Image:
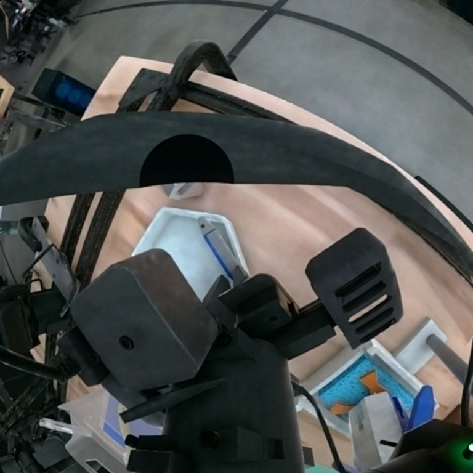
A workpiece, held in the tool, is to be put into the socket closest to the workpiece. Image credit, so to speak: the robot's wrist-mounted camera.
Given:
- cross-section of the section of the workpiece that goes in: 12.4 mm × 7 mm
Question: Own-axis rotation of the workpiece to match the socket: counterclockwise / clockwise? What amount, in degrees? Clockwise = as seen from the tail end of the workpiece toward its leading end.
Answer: Unclear from this view: probably between 10 degrees clockwise and 22 degrees counterclockwise. A closer look or another angle would help.
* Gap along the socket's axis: 28 mm

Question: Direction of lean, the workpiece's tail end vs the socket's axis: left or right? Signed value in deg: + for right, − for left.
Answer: -3

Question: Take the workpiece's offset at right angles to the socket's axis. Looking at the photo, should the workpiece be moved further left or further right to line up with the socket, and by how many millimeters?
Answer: Further right, 4 mm

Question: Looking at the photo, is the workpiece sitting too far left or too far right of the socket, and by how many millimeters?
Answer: Too far left, 4 mm

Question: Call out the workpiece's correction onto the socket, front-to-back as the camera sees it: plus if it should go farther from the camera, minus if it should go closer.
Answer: -5 mm

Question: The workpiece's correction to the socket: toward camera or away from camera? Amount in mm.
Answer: Toward camera, 5 mm.
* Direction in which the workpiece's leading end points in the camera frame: [-0.54, -0.84, 0.04]
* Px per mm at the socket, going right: 1.2
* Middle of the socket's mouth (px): (185, 188)
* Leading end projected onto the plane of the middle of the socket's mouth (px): (183, 192)

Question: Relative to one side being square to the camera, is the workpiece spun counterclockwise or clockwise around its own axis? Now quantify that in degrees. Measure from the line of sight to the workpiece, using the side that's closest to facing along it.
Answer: Hard to tell from this view: somewhere between 3 degrees clockwise and 29 degrees counterclockwise. I'd look again from closer, or from another side.
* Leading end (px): (200, 217)

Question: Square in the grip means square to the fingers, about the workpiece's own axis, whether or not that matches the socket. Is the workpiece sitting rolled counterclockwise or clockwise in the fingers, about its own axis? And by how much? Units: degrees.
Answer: Hard to tell from this view: probably between 13 degrees clockwise and 19 degrees counterclockwise. A closer look or another angle would help.
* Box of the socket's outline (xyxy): [174, 179, 196, 195]

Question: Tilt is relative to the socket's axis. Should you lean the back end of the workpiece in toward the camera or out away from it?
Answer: toward
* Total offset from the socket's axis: 6 mm
